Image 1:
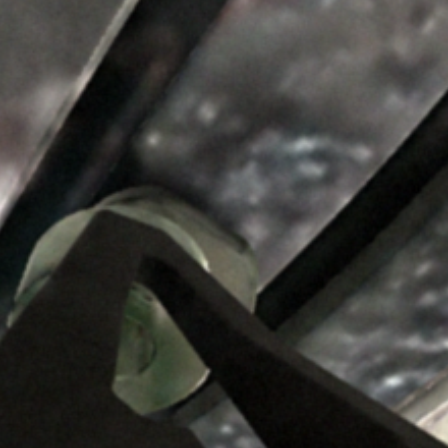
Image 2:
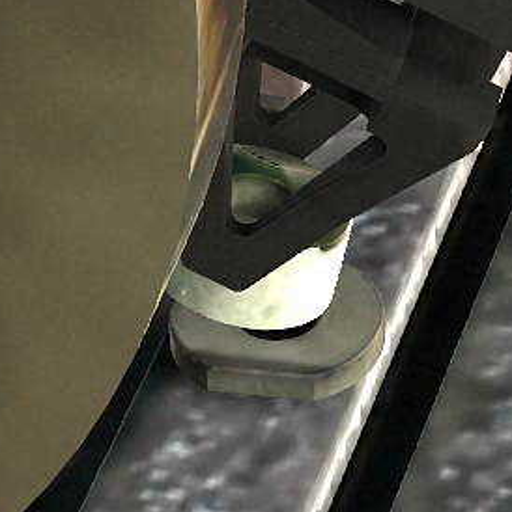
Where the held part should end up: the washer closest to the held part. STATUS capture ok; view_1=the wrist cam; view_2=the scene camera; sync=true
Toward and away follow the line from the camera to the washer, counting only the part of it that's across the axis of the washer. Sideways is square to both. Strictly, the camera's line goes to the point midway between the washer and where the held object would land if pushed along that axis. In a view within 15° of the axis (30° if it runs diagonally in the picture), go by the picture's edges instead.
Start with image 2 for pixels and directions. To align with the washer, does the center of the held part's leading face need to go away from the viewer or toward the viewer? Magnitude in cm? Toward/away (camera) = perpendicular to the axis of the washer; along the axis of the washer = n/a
Toward, 0.3 cm
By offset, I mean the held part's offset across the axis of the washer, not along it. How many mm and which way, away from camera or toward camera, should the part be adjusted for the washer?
3 mm toward the camera.
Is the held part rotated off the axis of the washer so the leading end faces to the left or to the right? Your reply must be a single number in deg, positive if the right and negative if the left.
-15
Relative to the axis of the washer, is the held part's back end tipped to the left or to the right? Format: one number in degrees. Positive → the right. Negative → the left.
+15
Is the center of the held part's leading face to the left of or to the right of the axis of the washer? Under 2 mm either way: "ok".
Left
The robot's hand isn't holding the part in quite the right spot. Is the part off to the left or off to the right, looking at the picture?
It's off to the left.
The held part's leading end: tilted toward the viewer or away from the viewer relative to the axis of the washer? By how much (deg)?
Toward, 4 deg
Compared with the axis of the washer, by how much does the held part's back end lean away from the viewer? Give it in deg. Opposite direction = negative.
+4
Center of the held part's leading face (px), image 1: (118,285)
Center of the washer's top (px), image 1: (156,287)
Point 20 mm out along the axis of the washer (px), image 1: (129,341)
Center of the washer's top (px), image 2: (277,313)
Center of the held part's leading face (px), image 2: (240,275)
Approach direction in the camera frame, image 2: [0.03, 0.79, 0.61]
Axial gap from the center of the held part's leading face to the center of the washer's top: 0.8 cm
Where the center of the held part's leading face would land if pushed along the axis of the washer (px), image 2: (241,306)
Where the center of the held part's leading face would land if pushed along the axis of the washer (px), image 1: (130,265)
